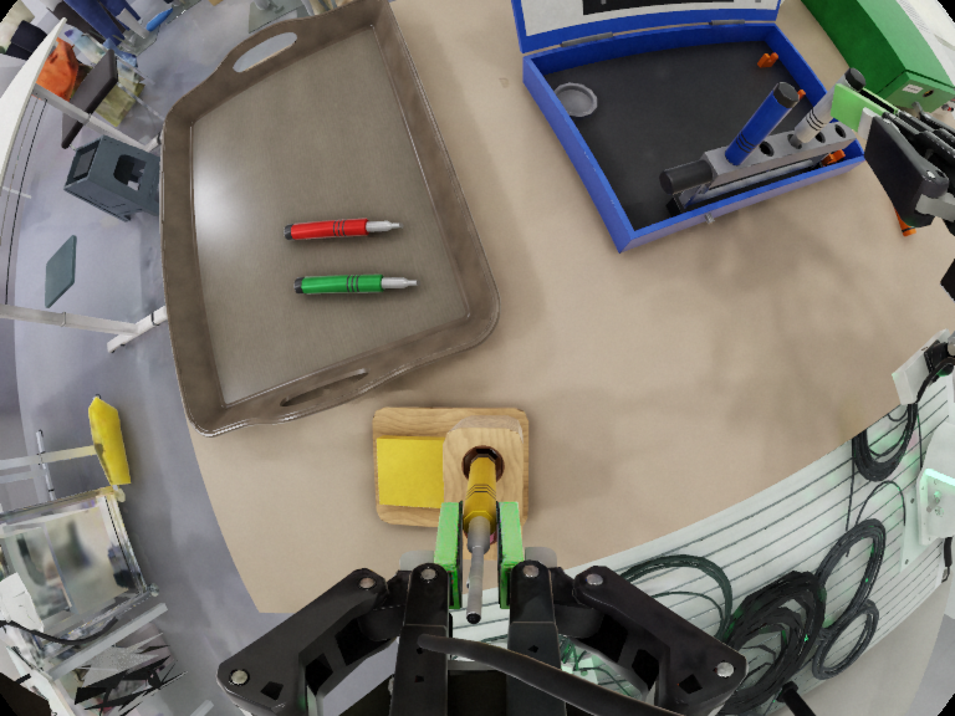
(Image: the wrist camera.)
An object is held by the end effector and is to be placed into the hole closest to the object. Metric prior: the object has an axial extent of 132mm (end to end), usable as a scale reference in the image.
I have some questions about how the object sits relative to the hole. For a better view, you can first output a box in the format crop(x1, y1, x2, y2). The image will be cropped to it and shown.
crop(420, 420, 550, 550)
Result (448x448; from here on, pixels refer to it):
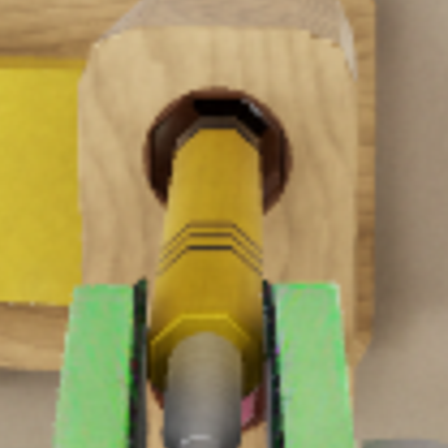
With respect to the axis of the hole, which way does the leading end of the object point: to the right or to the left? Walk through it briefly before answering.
Leading end at [218, 153]
50 mm back along its center line: [211, 276]
If it were straight, that would be at [187, 244]
The difference has a component of 23.2 px to the right
At about 7.91 px/mm, that's 23.2 / 7.91 = 2.9 mm
Its back end leans asin(2.9 / 50) = 3° that way, so its leading end points to the left
=> Left
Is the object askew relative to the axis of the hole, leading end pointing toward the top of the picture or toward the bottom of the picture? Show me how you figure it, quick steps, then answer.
Leading end at [218, 153]
50 mm back along its center line: [211, 276]
If it were straight, that would be at [187, 244]
The difference has a component of 31.7 px toward the bottom of the picture
At about 7.41 px/mm, that's 31.7 / 7.41 = 4.3 mm
Its back end leans asin(4.3 / 50) = 5° that way, so its leading end points toward the top of the picture
=> Up
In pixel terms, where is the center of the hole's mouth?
[217, 159]
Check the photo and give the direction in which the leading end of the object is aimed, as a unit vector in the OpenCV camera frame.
[0.03, -0.06, 1.00]
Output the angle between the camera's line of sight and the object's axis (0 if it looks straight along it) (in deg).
18°
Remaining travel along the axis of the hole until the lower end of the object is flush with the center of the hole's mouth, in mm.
Can't tell exactly from nearly end-on: roughly 0 to 15 mm. A side view would help.
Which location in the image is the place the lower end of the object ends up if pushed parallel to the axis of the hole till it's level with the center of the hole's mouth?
[220, 148]
